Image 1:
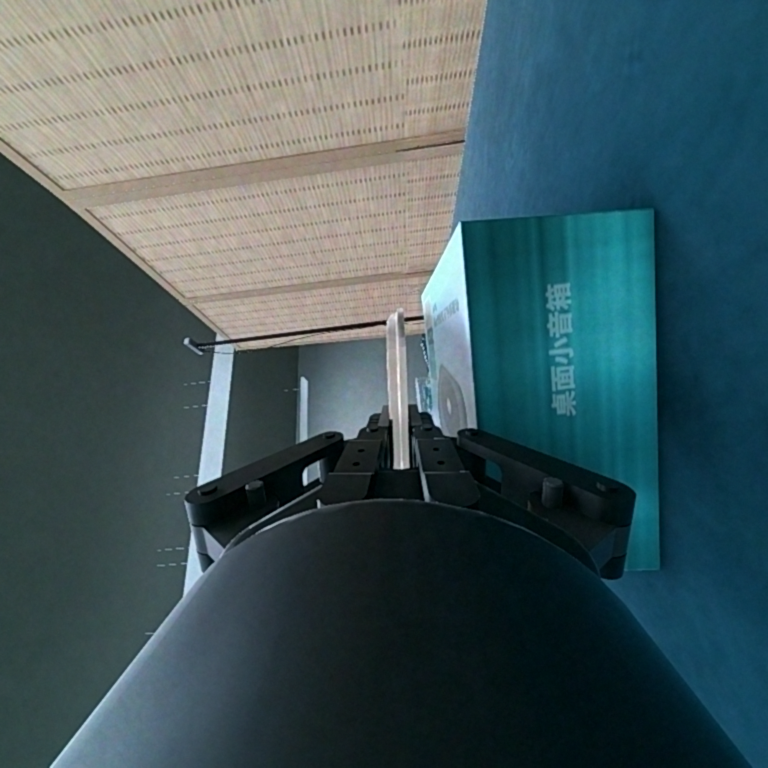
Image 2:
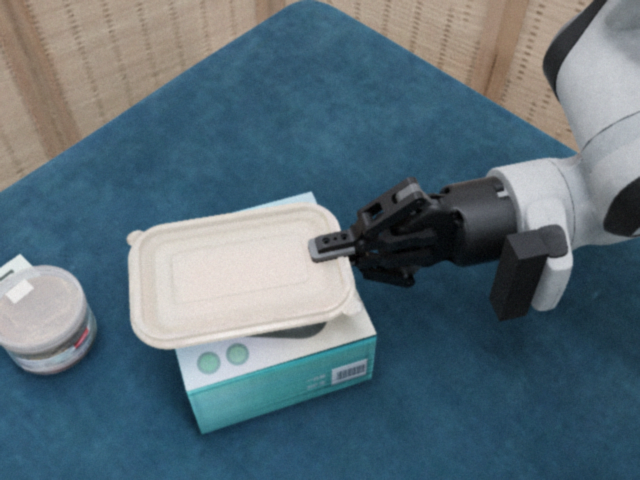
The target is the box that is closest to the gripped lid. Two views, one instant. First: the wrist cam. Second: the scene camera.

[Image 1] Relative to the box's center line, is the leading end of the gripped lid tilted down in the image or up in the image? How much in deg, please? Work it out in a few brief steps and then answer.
Leading end at [404, 391]
10 mm back along its center line: [392, 392]
If it were straight, that would be at [392, 393]
The difference has a component of 0.9 px up in the image
At about 1.25 px/mm, that's 0.9 / 1.25 = 0.7 mm
Its rear end leans asin(0.7 / 10) = 4° that way, so its leading end points down in the image
So: 4 degrees down
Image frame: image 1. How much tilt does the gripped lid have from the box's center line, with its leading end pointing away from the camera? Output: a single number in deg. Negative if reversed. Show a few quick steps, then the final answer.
If it were straight, the gripped lid would be seen about 89° from end-on
It's seen about 89° from end-on
Its rear end leans 89 - 89 = 0°
So: 0
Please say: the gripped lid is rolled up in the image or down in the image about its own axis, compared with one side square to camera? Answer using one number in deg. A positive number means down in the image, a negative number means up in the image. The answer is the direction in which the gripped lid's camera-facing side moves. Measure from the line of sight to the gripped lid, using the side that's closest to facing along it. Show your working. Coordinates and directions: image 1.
Across its leading end, its midline runs from [401, 308] to [407, 463]
Square to the camera, that would run from [401, 311] to [407, 473]
So it's rolled about 17° down in the image
So: 17
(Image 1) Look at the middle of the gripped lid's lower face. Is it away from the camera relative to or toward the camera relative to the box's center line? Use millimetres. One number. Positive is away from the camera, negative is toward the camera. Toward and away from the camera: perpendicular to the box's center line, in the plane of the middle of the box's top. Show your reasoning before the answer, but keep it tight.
Image 1: leading end at [404, 391], box at [443, 387]
Image 2: leading end at [239, 271], box at [255, 282]
Let g be the gap along the axis, d the offset away from image 1's camera, and s the offset downward in image 1
s ≈ 0.4 mm
In image 1 it looks 30.8 mm out along the axis: 0.99 g + 0.16 d = 30.8
In image 2 it looks -12.4 mm across the axis (right is positive): -0.94 d + 0.35 s = -12.4
Solving: g = 29.0 mm, d = 13.3 mm
So: 13.3
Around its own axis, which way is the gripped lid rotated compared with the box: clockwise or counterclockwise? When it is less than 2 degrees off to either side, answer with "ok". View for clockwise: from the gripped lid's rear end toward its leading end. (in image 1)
clockwise
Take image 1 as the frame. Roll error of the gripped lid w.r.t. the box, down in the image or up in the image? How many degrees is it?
9 degrees down
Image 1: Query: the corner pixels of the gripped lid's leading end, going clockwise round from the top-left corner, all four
[400, 307], [404, 310], [412, 554], [404, 421]
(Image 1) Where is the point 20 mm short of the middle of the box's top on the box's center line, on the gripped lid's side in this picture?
[417, 389]
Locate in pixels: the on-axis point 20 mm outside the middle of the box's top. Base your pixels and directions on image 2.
[254, 270]
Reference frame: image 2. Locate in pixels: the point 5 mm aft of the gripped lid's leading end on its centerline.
[239, 268]
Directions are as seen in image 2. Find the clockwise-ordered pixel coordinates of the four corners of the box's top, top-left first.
[143, 235], [312, 190], [377, 333], [186, 394]
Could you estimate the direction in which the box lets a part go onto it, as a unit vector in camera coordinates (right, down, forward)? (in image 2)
[-0.03, 0.57, 0.82]
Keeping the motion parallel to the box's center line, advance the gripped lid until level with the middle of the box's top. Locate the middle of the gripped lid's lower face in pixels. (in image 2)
[242, 289]
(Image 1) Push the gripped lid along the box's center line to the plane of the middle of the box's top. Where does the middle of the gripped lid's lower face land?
[441, 387]
